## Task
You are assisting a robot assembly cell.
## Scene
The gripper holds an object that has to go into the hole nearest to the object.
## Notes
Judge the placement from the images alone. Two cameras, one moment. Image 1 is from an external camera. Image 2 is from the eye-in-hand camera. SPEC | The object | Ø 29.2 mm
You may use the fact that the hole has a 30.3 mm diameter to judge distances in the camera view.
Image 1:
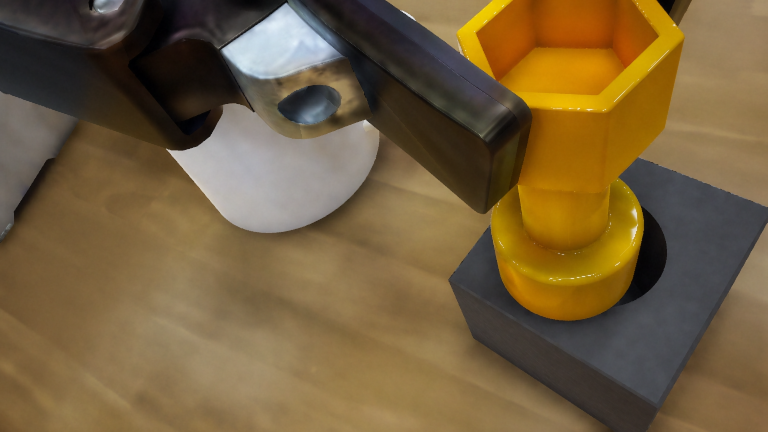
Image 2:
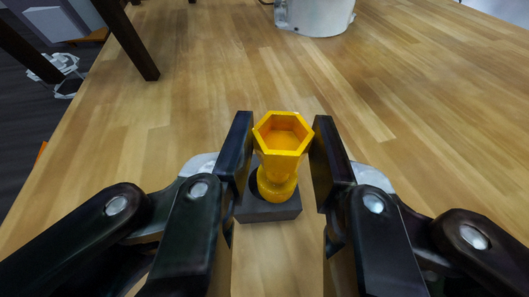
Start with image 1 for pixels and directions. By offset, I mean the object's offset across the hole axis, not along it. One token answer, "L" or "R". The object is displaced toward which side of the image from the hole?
L

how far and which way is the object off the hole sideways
6.2 mm left

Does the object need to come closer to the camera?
No.

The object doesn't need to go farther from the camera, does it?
Yes, it does.

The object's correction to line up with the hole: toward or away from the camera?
Away
